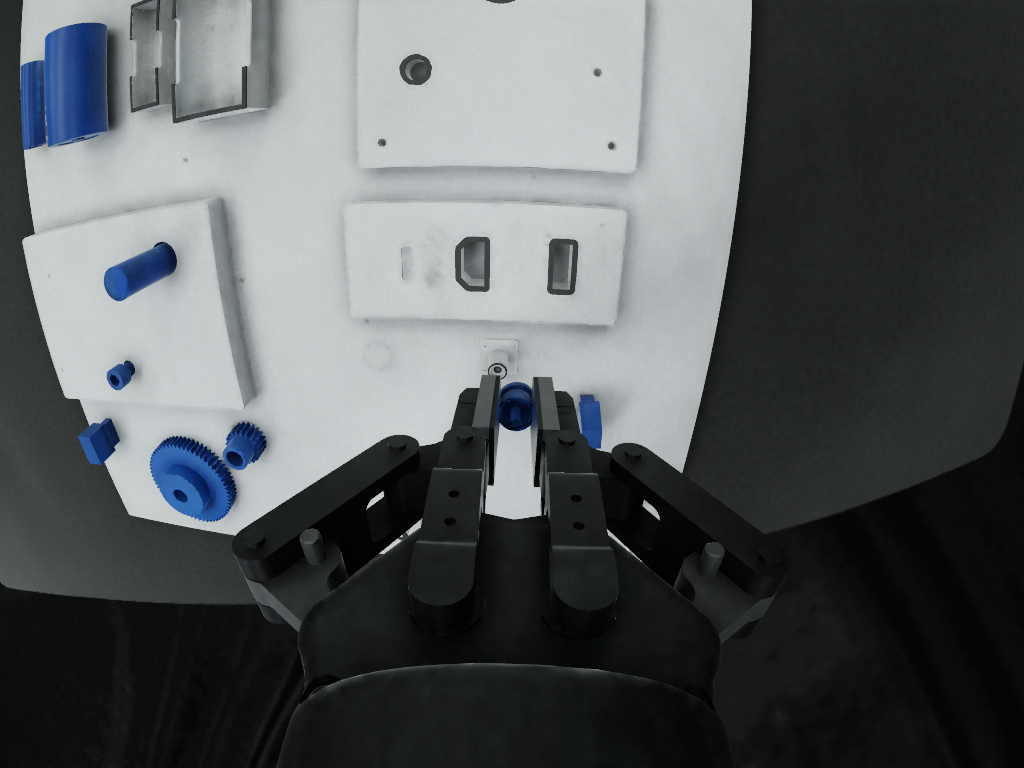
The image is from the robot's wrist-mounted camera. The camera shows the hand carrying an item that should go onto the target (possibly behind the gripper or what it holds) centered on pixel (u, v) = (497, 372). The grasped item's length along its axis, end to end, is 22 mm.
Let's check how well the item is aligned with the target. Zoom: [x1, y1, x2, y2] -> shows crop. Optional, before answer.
[440, 350, 570, 480]
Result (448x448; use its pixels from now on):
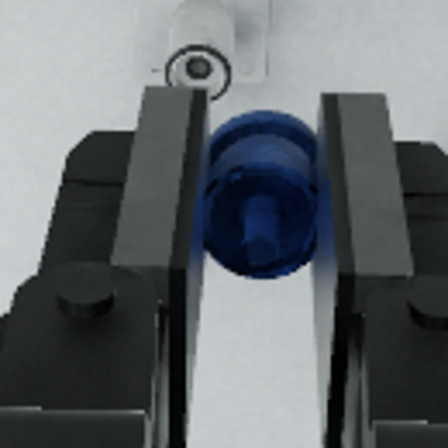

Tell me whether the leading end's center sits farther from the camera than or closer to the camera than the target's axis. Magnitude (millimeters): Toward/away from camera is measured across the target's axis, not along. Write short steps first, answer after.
Leading end at (263, 167), target at (198, 75)
Gap along the axis ≈ 25.9 mm
Pushed straight on, it lands at (264, 62)
Its miss has a component of 16.4 px closer to the camera
Scale that way ≈ 7.15 px/mm
Offset = 16.4 / 7.15 = 2.3 mm
Answer: closer, 2.3 mm

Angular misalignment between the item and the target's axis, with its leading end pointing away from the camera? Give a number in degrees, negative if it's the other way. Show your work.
If it were straight, the item would be seen about 30° from end-on
It's seen about 22° from end-on
Its back end leans 30 - 22 = 8° closer to the camera, so its leading end points farther from the camera
Answer: 8

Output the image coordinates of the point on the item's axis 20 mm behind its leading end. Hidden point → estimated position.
(262, 242)

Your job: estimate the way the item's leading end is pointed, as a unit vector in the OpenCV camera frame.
[0.01, -0.35, 0.94]

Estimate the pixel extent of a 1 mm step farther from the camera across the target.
7.1

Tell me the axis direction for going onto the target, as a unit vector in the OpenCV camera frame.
[0.02, -0.48, 0.88]

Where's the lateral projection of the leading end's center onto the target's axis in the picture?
(188, 181)
